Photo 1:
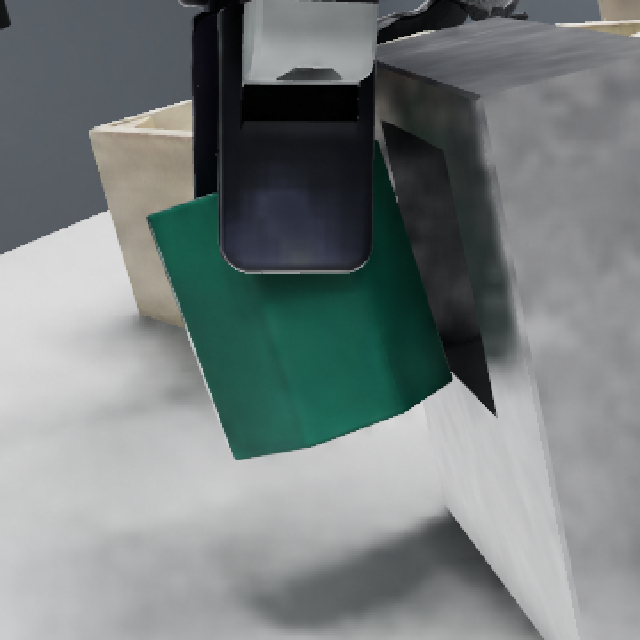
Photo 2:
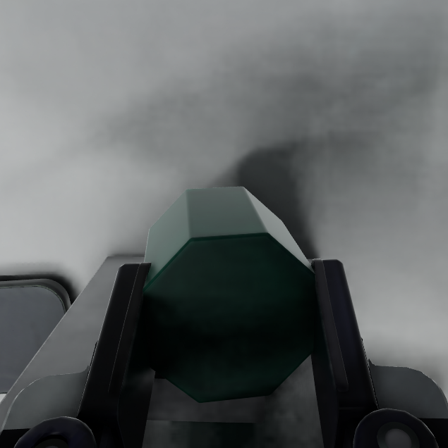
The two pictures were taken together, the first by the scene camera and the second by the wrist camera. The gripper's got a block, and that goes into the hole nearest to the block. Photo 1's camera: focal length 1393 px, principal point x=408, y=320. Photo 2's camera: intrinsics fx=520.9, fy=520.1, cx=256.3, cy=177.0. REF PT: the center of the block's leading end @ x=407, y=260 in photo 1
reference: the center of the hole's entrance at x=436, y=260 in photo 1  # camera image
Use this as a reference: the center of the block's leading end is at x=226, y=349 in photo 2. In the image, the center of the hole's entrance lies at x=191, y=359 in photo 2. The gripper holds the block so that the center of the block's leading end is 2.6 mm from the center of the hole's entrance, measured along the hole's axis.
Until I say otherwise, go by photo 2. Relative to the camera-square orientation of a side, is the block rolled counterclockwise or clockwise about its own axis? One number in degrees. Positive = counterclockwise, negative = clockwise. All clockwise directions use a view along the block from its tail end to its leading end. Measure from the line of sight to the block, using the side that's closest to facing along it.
3
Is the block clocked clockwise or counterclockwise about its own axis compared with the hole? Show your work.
Across its leading end, its midline runs from x=190, y=352 to x=262, y=345
Matched to the hole, that would run from x=191, y=348 to x=263, y=349
So it's rolled about 11° counterclockwise
So: Counterclockwise
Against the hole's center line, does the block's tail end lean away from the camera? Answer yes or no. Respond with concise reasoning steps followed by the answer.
Leading end at x=226, y=349
30 mm back along its center line: x=222, y=236
If it were straight, that would be at x=223, y=239
The difference has a component of 3.0 px away from the camera
At about 1.74 px/mm, that's 3.0 / 1.74 = 1.7 mm
Its tail end leans asin(1.7 / 30) = 3° that way, so its leading end points towards the camera
So: Yes
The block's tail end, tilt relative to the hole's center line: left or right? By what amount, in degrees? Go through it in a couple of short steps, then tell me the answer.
Leading end at x=226, y=349
30 mm back along its center line: x=222, y=236
If it were straight, that would be at x=223, y=239
The difference has a component of 0.5 px left
At about 4.26 px/mm, that's 0.5 / 4.26 = 0.1 mm
Its tail end leans asin(0.1 / 30) = 0° that way
So: 0 degrees
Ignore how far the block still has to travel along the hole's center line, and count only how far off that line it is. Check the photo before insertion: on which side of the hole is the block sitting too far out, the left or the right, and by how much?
The right, 9.1 mm
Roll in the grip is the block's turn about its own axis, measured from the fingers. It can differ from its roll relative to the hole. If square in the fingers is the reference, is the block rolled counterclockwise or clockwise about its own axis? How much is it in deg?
Counterclockwise, 6 degrees
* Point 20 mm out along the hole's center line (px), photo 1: x=313, y=294
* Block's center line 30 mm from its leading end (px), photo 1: x=230, y=318
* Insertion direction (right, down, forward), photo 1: [0.95, -0.26, 0.18]
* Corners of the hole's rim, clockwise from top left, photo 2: x=138, y=313, x=269, y=316, x=263, y=423, x=86, y=418
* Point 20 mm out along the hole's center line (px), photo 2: x=187, y=289
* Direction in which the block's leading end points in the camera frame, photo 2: [0.02, 0.97, 0.25]
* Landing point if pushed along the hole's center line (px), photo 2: x=227, y=357
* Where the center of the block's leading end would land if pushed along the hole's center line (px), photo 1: x=422, y=255
